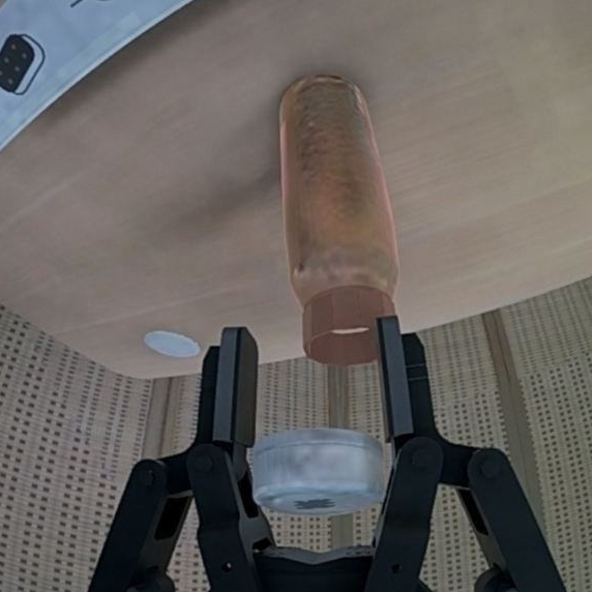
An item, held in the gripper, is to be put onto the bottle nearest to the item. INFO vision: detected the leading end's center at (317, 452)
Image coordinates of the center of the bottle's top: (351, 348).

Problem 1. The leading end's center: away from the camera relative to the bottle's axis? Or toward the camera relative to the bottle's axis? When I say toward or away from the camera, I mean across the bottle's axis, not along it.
Toward
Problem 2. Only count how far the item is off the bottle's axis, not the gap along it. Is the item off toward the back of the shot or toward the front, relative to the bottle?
Toward the front
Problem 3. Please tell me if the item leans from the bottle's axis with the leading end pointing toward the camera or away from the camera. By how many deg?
Away, 11 deg
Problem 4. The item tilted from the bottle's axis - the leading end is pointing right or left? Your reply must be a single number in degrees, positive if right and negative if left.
-1
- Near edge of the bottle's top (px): (353, 326)
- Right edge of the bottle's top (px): (400, 345)
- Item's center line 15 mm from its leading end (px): (318, 496)
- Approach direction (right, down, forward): [0.00, -0.73, 0.69]
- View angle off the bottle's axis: 66 deg
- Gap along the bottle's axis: 38.1 mm
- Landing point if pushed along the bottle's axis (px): (316, 347)
